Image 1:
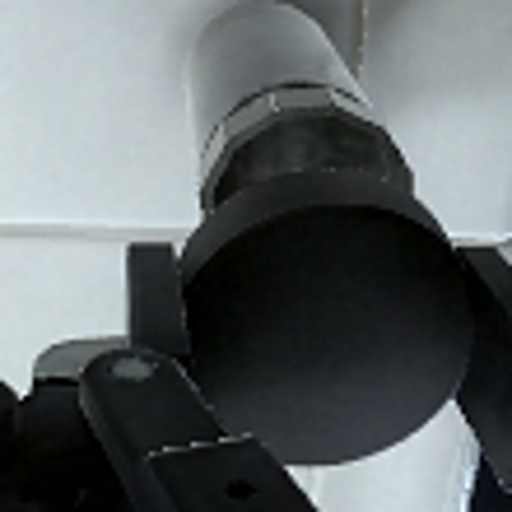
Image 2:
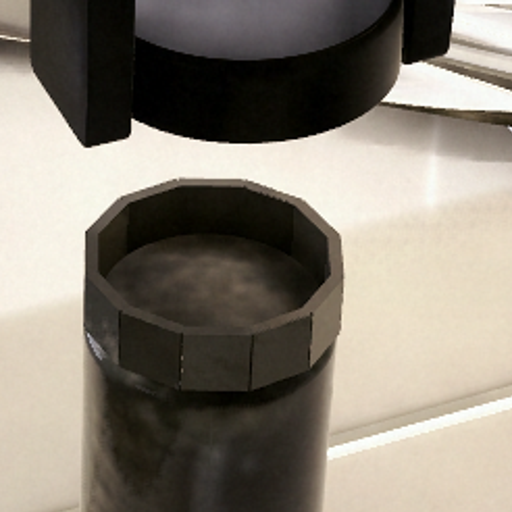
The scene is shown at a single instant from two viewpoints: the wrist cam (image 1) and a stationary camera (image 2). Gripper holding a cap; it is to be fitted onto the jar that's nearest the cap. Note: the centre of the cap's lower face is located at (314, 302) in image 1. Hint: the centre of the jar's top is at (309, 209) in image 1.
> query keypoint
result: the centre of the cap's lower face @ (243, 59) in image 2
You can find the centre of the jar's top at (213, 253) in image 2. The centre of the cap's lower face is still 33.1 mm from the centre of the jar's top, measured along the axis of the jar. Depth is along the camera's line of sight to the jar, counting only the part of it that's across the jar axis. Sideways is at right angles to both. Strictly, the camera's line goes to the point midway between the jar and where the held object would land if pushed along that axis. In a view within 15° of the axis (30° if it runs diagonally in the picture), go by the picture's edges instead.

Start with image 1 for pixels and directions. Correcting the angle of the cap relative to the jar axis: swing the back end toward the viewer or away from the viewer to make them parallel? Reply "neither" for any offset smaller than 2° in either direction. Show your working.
If it were straight, the cap would be seen about 29° from end-on
It's seen about 33° from end-on
Its back end leans 33 - 29 = 4° away from the viewer, so its leading end points toward the viewer
Answer: Toward
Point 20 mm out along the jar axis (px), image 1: (326, 257)
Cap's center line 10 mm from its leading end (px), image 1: (324, 338)
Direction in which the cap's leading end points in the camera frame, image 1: [0.00, -0.46, 0.89]
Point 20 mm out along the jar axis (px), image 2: (219, 144)
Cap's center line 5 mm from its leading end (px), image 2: (243, 29)
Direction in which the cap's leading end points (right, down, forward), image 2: [0.01, 0.80, 0.60]
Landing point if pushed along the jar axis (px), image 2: (232, 241)
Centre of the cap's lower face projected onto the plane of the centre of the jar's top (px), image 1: (287, 216)
